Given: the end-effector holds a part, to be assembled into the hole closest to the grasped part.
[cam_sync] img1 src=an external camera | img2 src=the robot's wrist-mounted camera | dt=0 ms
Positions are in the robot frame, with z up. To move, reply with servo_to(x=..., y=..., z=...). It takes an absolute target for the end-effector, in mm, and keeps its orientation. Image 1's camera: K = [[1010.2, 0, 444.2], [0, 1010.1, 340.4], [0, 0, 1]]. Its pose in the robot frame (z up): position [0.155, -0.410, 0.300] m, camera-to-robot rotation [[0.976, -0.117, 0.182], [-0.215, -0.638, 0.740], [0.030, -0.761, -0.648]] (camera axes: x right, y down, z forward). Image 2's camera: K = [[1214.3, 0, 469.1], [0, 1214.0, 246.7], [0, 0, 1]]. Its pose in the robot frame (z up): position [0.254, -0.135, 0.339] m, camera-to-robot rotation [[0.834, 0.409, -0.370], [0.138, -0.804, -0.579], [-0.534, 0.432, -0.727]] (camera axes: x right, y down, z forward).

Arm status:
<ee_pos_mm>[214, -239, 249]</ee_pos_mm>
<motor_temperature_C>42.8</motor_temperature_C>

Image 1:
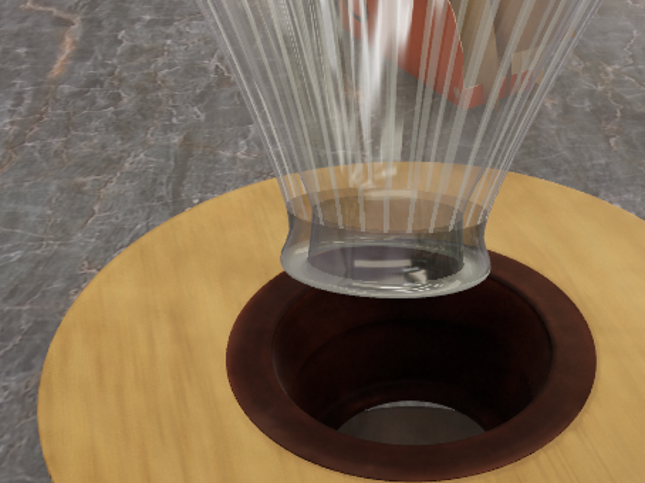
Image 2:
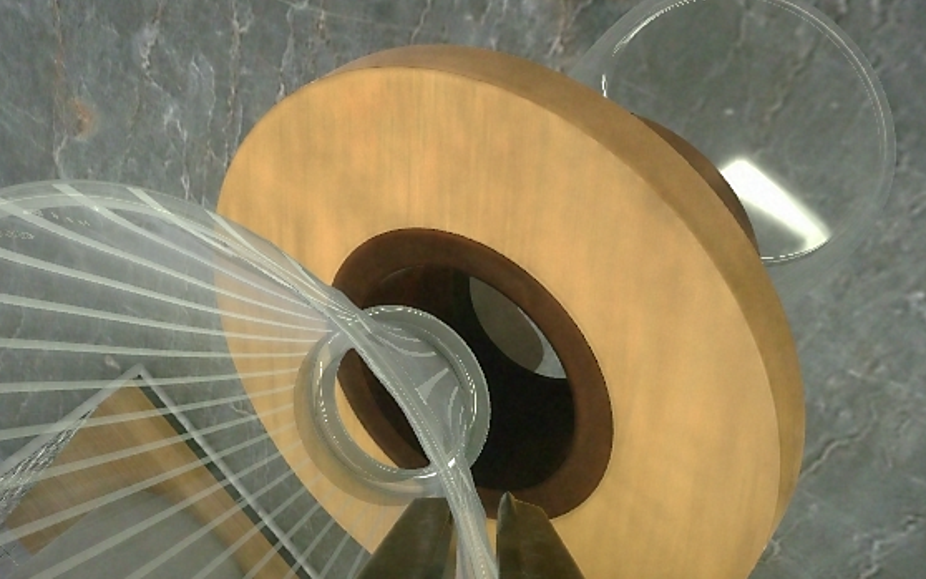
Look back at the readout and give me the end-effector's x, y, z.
[214, -239, 249]
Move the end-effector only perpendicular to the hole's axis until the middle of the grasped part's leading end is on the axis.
servo_to(x=218, y=-242, z=249)
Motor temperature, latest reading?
42.8 C
